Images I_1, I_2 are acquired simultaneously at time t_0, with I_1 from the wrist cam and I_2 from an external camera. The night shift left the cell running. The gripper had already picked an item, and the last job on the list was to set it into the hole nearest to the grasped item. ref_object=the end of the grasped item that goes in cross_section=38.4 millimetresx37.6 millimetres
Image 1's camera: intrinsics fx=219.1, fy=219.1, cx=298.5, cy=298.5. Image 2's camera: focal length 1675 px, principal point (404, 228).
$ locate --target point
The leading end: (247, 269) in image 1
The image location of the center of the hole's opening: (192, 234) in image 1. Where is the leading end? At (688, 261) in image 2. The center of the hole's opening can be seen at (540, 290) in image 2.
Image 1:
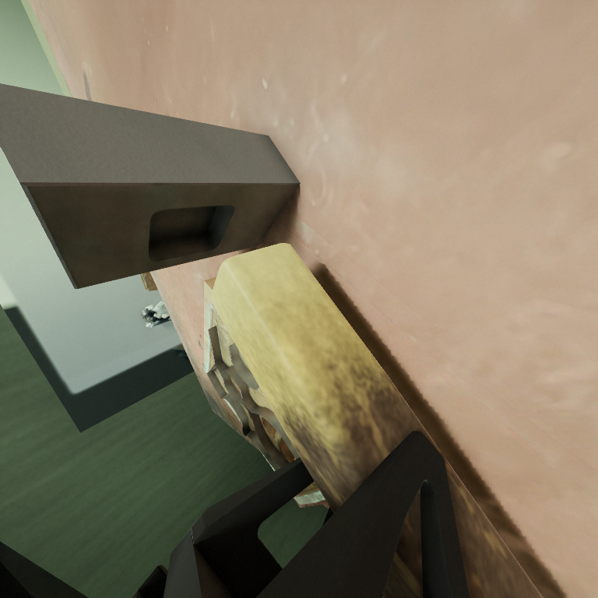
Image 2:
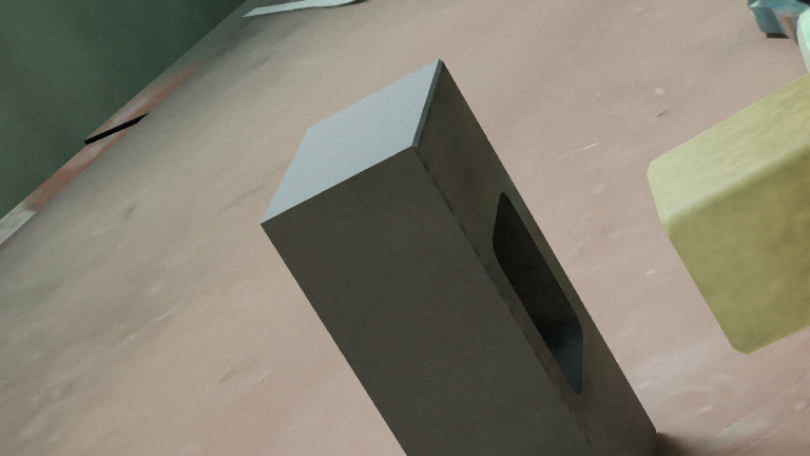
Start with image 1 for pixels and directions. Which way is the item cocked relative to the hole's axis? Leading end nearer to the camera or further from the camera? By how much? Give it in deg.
Further, 3°
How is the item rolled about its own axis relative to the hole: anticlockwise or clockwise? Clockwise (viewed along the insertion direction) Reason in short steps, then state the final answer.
Across its leading end, its midline runs from (213, 280) to (275, 259)
Matched to the hole, that would run from (213, 279) to (274, 261)
So it's rolled about 4° anticlockwise
So: Anticlockwise
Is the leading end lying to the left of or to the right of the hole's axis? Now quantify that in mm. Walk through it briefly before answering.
Leading end at (247, 269), hole at (192, 234)
Gap along the axis ≈ 29.8 mm
Pushed straight in, it lands at (217, 220)
Its miss has a component of 28.9 px to the right
Scale that way ≈ 2.02 px/mm
Offset = 28.9 / 2.02 = 14.3 mm
So: Right, 14.3 mm
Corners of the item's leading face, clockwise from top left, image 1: (219, 257), (289, 238), (265, 276), (208, 298)
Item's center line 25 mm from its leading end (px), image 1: (274, 310)
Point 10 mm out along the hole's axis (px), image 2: (581, 271)
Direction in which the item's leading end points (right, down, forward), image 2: [-0.86, 0.46, 0.22]
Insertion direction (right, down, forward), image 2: [-0.86, 0.43, 0.27]
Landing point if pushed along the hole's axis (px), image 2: (566, 318)
